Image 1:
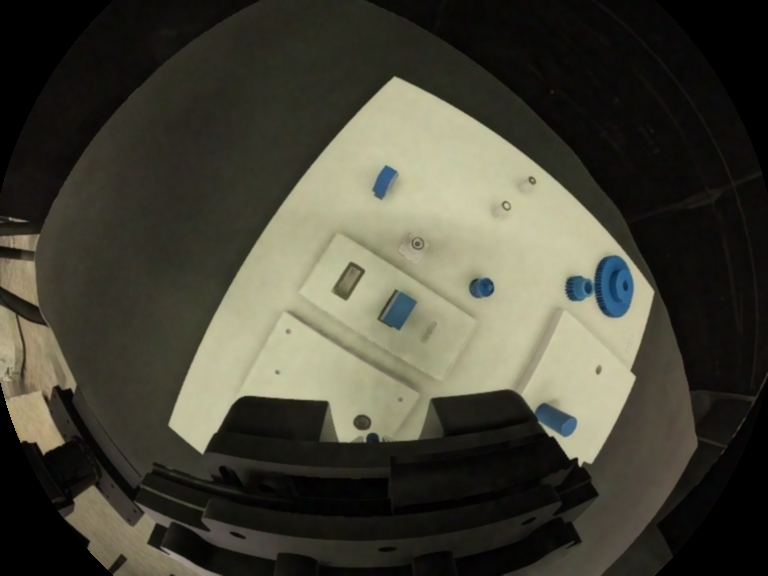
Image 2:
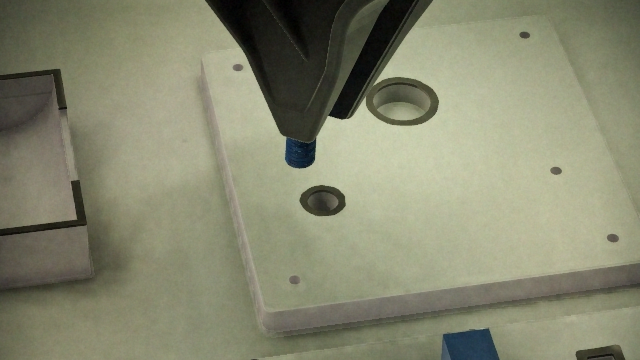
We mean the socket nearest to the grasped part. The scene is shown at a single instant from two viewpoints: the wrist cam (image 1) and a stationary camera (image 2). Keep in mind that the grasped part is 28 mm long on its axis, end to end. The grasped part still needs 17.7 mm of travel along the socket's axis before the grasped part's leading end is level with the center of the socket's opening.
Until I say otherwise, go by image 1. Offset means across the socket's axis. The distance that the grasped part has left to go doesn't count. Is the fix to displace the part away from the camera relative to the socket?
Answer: No
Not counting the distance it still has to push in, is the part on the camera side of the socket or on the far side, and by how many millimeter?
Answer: On the far side, 3.4 mm.
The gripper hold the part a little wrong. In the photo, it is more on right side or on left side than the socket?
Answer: Right side
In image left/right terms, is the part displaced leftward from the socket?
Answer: No
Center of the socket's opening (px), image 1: (362, 422)
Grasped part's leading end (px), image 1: (372, 437)
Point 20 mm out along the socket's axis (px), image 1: (362, 435)
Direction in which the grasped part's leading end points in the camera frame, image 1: [-0.07, 0.08, 0.99]
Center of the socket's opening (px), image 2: (323, 200)
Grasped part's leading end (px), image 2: (300, 159)
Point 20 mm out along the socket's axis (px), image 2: (324, 148)
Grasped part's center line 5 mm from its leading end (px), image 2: (300, 146)
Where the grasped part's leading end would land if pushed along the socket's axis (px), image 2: (298, 205)
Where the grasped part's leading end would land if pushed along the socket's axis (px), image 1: (371, 426)
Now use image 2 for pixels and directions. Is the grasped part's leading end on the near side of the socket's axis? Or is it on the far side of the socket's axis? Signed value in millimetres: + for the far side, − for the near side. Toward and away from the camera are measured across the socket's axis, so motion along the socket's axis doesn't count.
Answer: -2.2
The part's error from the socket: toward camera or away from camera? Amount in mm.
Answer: Toward camera, 2.2 mm.
